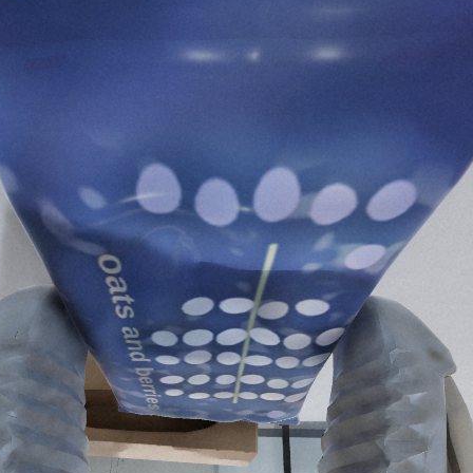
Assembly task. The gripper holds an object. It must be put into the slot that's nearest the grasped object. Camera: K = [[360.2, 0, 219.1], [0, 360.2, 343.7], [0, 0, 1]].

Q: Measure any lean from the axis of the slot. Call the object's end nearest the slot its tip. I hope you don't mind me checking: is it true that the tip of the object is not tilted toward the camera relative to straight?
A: No
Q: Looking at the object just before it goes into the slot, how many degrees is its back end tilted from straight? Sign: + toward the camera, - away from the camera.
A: -4°
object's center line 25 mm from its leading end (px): [210, 391]
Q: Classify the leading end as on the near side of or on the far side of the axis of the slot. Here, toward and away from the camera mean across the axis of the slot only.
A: near side
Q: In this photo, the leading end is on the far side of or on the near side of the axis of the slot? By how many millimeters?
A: 11.9 mm to the near side
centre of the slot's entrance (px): [137, 410]
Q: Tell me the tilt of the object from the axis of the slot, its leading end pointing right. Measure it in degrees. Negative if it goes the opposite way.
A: -1
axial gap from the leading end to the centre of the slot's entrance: 5.0 mm
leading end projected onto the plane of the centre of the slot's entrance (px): [208, 421]
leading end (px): [208, 418]
